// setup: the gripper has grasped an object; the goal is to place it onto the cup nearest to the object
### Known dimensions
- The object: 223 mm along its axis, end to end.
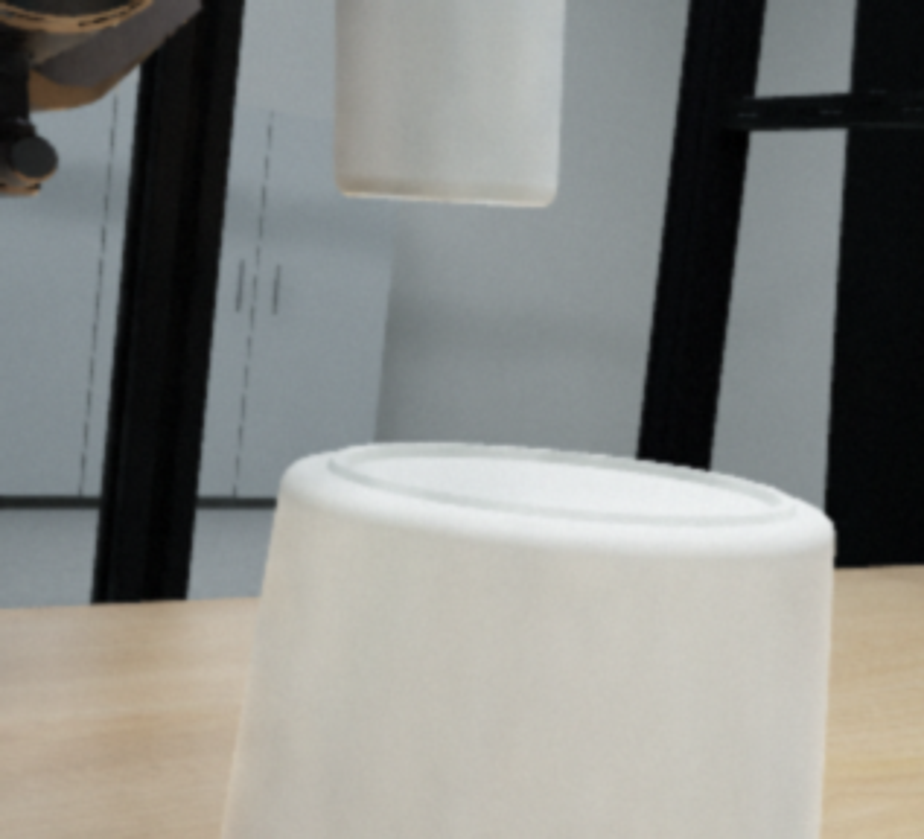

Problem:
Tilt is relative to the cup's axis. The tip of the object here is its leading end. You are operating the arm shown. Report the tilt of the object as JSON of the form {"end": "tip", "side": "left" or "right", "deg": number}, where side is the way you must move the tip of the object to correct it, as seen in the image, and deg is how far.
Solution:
{"end": "tip", "side": "left", "deg": 4}
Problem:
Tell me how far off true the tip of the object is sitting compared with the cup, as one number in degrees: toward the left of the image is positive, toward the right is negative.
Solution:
-4°
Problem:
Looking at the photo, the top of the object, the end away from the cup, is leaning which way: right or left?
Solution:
left
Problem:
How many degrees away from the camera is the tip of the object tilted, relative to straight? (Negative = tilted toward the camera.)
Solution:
4°
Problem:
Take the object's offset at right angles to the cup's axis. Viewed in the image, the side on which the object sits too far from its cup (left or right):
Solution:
Left
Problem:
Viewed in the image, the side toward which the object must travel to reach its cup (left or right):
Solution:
Right
